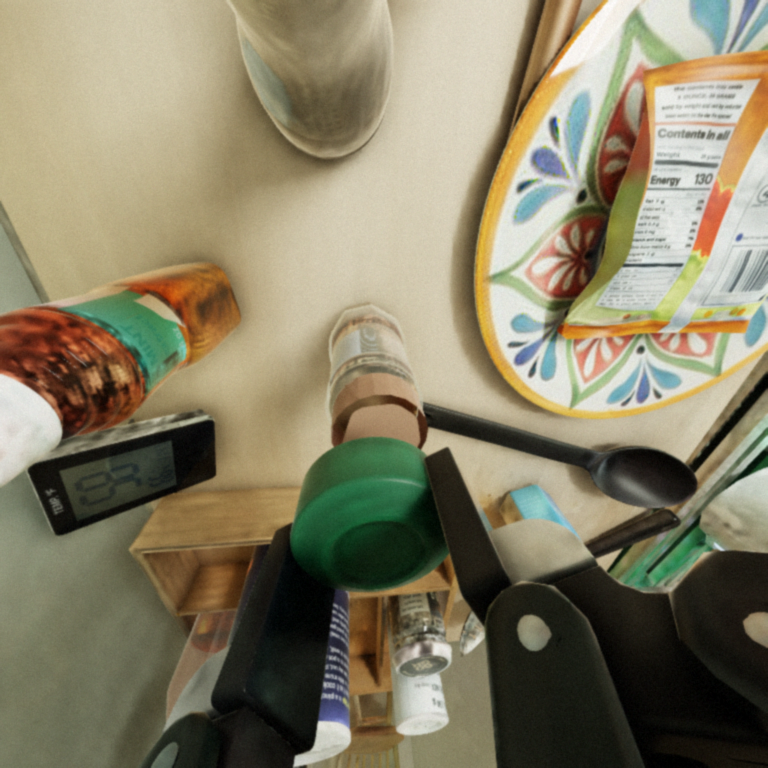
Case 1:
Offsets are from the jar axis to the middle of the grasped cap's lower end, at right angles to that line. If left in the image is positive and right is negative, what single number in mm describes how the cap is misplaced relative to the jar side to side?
+5 mm

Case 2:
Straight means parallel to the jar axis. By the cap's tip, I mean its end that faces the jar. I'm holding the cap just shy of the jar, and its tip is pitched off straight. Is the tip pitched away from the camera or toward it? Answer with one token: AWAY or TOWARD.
AWAY
